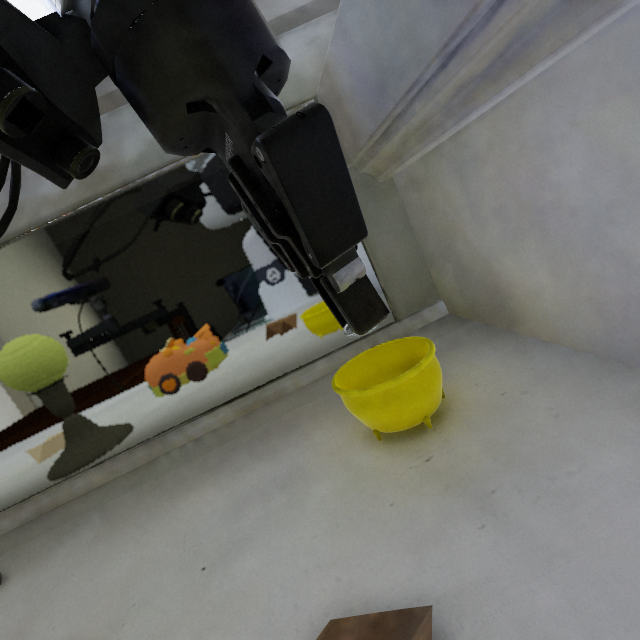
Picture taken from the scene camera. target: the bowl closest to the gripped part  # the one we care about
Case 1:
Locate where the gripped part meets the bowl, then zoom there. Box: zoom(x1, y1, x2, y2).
zoom(290, 270, 460, 440)
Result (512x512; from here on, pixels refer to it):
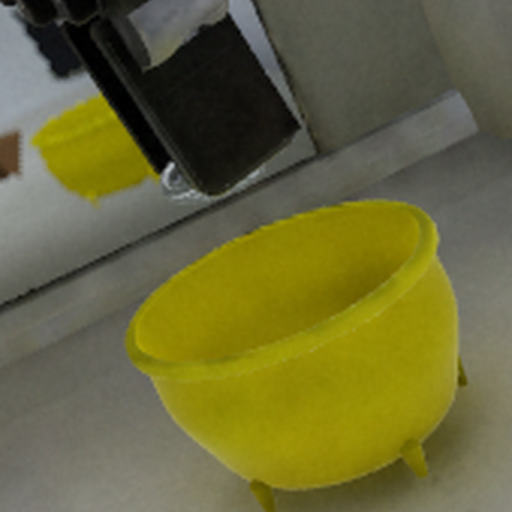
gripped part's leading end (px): (217, 189)
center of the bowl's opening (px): (272, 276)
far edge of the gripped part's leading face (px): (212, 178)
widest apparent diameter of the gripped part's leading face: 102 px
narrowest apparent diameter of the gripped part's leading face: 25 px
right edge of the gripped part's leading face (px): (266, 173)
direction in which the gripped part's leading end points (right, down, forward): [0.32, 0.93, 0.18]
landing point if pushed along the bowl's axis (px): (251, 264)
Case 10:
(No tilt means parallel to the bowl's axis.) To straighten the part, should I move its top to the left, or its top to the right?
Top to the left
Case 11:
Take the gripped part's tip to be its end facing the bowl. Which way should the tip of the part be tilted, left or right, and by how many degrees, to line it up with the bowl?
Right, 6 degrees
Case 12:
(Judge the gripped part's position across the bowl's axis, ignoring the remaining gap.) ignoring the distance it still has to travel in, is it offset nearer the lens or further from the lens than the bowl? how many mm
further from the lens, 10.4 mm
